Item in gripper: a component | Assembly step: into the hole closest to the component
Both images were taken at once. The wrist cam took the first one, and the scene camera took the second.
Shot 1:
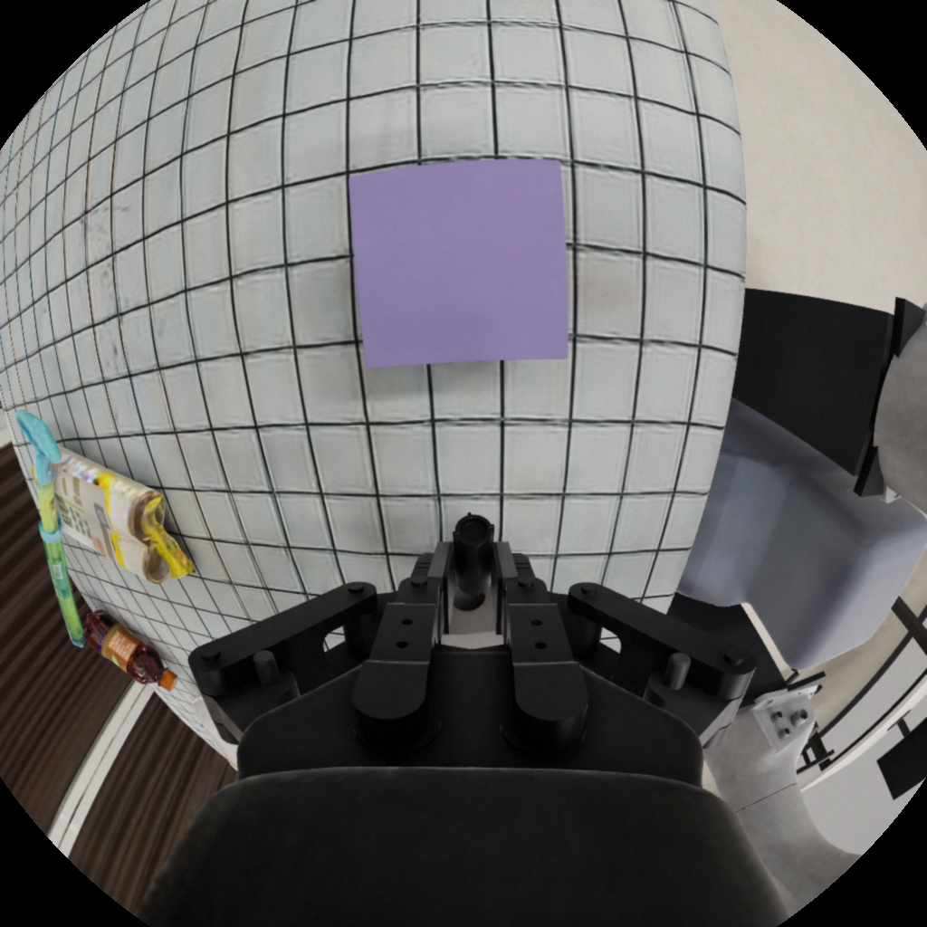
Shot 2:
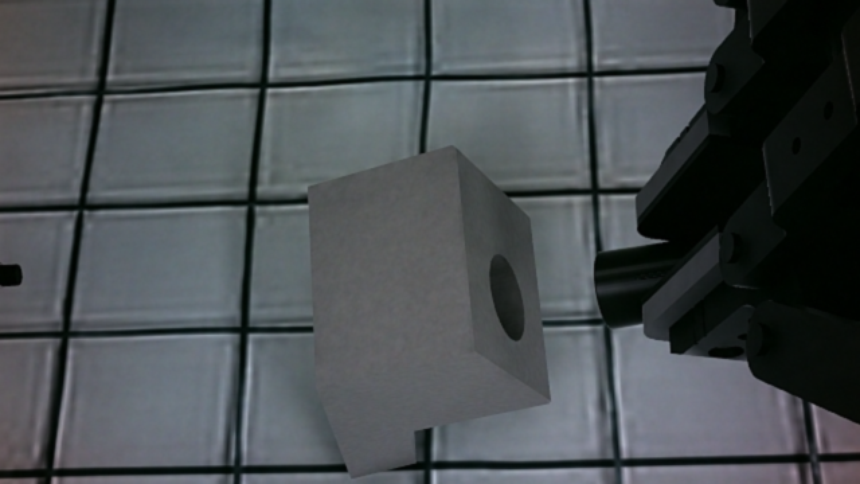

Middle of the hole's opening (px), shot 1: (467, 593)
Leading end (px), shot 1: (473, 579)
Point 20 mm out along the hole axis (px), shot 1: (464, 577)
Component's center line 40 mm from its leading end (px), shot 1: (473, 532)
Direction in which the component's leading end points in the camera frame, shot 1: [0.02, 0.68, 0.73]
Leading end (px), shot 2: (605, 290)
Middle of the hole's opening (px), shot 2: (507, 297)
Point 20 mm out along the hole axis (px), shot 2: (597, 276)
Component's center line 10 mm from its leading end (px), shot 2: (654, 282)
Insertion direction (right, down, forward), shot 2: [-0.90, 0.23, 0.37]
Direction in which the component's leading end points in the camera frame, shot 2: [-0.91, 0.17, 0.38]
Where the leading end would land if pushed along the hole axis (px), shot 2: (505, 313)
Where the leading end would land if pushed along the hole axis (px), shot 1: (476, 597)
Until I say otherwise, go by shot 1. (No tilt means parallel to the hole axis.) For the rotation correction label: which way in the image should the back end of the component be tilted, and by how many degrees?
Left, 4°
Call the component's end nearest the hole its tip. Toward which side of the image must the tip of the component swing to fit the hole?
Right
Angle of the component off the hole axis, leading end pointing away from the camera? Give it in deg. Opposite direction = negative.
0
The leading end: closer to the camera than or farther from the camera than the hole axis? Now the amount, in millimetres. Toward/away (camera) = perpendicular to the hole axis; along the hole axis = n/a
Closer, 2.7 mm
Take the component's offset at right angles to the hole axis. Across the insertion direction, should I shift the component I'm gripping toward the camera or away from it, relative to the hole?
I should shift it away from the camera.
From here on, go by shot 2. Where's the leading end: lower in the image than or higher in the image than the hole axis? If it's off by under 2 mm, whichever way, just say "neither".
Lower
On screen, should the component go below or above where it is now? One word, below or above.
above
